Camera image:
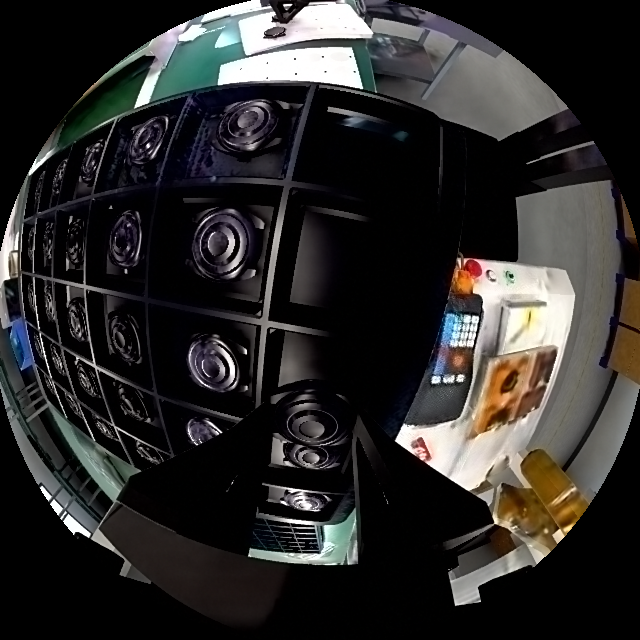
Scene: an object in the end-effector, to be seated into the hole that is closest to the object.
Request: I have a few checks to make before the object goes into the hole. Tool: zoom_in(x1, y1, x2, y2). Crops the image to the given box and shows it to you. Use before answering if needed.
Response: zoom_in(170, 250, 450, 530)
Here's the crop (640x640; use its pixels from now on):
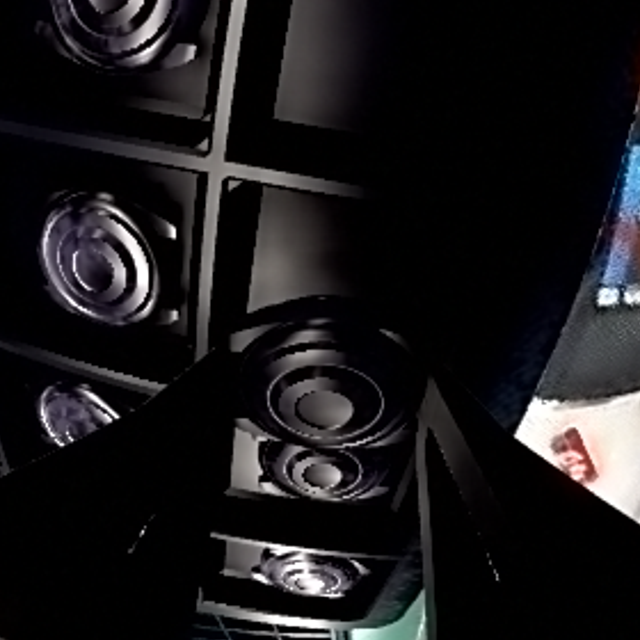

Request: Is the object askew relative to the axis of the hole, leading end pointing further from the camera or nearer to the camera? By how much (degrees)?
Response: nearer, 6°

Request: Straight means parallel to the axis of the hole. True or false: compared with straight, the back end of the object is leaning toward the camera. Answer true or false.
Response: false

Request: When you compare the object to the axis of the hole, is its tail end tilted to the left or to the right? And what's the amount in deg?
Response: left, 1°

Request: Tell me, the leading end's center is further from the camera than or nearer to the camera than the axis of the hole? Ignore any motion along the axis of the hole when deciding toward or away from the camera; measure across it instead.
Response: further

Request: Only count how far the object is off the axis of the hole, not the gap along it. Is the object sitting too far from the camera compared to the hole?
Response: Yes
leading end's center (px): [328, 365]
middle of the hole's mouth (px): [362, 329]
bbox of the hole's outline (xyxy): [205, 176, 543, 434]
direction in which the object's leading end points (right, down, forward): [0.03, -0.36, 0.93]
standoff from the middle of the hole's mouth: 9.4 mm
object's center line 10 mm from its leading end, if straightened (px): [326, 396]
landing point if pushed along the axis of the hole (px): [329, 340]
